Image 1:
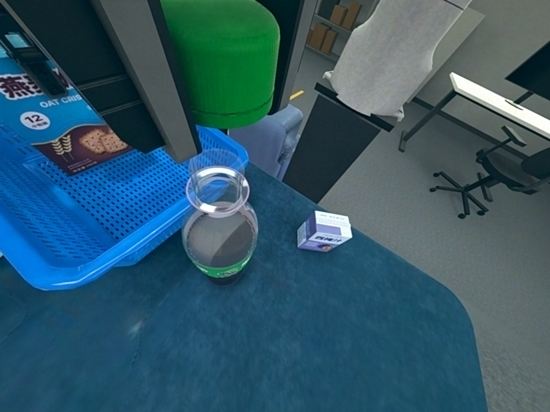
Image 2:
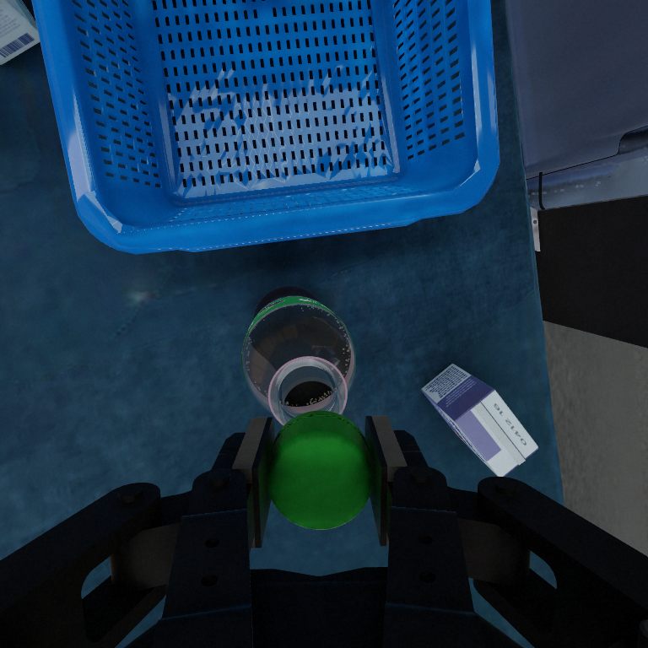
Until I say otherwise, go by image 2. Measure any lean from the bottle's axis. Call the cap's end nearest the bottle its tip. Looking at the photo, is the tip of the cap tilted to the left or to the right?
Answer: To the right.

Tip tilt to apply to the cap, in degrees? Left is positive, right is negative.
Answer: +6°

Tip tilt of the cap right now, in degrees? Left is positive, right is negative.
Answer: -6°

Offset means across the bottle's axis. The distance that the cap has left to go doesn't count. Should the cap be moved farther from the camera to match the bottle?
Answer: No

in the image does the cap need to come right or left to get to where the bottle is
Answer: right

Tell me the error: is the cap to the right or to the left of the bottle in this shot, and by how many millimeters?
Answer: To the left, 0.9 millimeters
